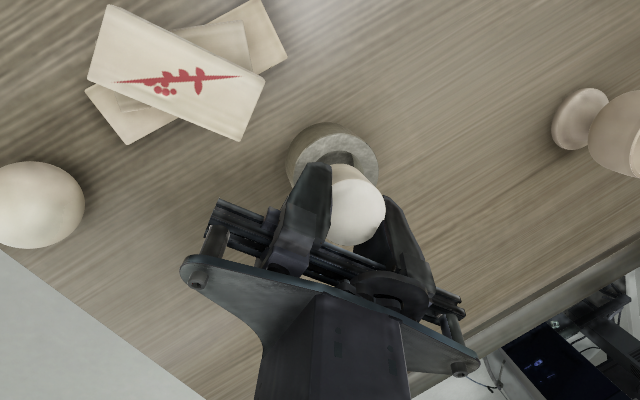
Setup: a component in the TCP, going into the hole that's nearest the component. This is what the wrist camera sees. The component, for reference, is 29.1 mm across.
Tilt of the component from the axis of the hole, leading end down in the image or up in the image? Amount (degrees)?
6.5° down

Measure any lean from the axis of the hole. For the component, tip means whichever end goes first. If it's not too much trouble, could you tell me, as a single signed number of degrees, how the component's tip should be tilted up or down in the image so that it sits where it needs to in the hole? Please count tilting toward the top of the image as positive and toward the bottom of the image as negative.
+6.5°

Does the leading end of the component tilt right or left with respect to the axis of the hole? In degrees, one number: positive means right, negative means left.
5.6

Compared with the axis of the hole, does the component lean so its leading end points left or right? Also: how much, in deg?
5.6° right
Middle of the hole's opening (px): (336, 177)
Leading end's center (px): (338, 192)
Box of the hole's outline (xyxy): [309, 150, 363, 203]
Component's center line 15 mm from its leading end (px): (344, 202)
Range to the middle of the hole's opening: 19.3 cm
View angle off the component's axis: 19.5°
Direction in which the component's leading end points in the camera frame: [-0.13, -0.30, 0.94]
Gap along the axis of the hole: 20.3 mm
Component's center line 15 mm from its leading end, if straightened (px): (347, 205)
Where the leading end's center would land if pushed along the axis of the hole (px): (328, 178)
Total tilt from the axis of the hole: 8.7°
